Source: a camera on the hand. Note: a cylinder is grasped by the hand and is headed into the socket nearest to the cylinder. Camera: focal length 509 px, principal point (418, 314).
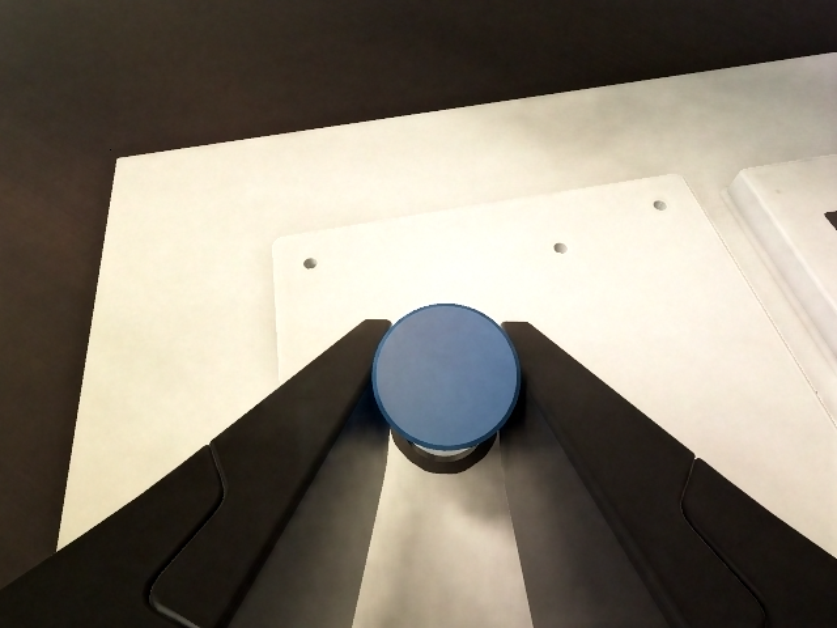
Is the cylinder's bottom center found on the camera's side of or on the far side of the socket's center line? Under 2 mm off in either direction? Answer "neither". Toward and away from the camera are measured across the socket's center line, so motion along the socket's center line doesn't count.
neither

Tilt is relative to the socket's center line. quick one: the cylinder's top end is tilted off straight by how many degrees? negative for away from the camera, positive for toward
+13.6°

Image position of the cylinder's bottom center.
(444, 414)

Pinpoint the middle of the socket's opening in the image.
(443, 419)

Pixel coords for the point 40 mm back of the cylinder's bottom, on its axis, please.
(445, 385)

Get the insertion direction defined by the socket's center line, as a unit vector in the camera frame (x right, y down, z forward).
[0.03, 0.50, 0.87]

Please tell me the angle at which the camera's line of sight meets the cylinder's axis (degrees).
5.1 degrees

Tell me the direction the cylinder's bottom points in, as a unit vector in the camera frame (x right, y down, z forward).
[0.04, 0.28, 0.96]

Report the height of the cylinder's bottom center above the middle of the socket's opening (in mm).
3.0 mm

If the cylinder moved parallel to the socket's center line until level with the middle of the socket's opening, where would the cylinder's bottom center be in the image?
(443, 419)

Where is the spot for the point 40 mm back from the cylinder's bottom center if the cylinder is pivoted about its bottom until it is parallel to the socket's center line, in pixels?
(449, 315)

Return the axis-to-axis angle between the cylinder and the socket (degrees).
13.6 degrees
